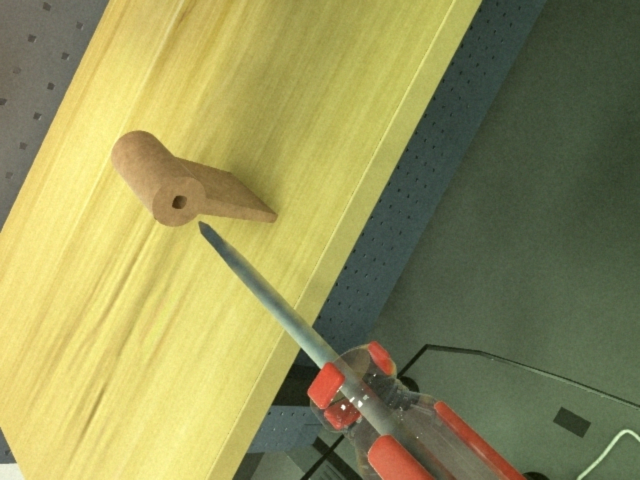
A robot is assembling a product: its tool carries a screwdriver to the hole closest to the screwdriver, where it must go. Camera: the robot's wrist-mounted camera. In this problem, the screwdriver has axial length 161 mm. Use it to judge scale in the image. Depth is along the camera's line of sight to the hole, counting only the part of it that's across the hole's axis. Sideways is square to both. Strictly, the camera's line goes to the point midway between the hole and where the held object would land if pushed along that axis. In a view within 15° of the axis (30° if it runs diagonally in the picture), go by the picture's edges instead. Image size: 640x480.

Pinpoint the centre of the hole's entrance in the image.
(179, 202)
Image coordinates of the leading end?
(199, 222)
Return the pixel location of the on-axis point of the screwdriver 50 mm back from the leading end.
(278, 307)
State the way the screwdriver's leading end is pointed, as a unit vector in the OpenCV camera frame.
[-0.59, -0.51, 0.63]
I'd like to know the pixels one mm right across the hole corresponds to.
2.7
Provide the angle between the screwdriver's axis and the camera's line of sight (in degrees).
41°
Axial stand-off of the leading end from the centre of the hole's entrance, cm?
1.89 cm
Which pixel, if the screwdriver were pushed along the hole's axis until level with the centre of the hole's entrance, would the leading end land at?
(176, 196)
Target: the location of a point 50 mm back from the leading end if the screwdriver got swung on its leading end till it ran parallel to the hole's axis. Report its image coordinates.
(277, 308)
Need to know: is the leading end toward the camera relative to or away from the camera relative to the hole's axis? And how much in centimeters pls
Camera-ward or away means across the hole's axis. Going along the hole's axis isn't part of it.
Toward, 0.26 cm
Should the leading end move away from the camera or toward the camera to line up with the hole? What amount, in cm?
Away, 0.26 cm
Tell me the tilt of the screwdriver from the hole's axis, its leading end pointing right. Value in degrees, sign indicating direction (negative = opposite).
0
